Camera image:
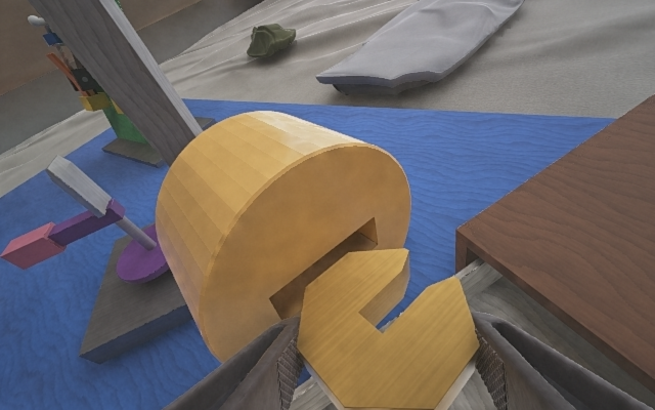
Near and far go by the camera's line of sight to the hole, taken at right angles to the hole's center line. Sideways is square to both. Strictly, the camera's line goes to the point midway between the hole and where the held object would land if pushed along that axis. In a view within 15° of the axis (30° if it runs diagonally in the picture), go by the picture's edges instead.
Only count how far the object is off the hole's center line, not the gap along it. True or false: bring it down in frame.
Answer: False
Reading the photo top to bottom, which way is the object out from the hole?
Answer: Toward the bottom
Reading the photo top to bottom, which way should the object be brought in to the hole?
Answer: Toward the top
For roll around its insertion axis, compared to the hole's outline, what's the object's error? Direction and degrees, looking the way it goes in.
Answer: Clockwise 2°
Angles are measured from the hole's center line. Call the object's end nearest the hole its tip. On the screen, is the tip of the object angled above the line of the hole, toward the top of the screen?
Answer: No
